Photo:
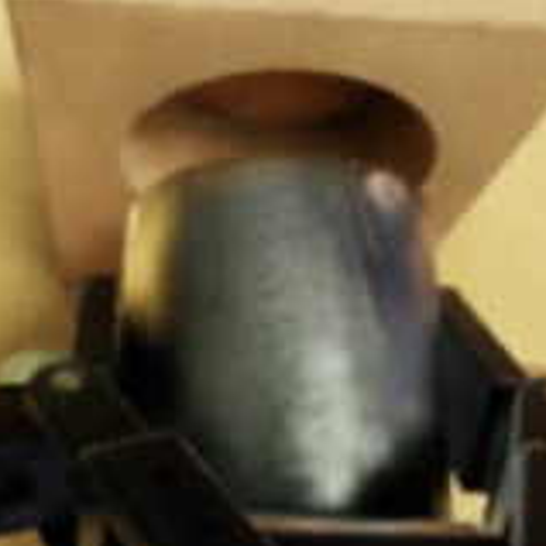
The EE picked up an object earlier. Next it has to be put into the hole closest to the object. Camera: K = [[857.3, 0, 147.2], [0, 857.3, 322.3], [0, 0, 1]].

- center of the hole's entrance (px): (274, 166)
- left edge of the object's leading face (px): (131, 213)
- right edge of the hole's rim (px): (438, 164)
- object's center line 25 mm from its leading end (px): (275, 338)
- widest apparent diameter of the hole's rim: 316 px
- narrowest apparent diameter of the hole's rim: 165 px
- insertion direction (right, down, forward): [0.06, -0.94, 0.34]
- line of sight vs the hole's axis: 59.8°
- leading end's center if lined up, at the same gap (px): (273, 204)
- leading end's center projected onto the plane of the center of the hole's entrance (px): (277, 174)
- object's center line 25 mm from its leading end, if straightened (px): (274, 334)
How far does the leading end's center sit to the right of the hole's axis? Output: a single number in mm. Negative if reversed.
+0.5
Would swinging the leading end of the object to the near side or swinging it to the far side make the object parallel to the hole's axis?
far side
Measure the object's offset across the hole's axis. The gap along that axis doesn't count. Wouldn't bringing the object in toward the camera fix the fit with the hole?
Yes
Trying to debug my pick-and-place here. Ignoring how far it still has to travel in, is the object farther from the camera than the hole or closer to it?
Farther
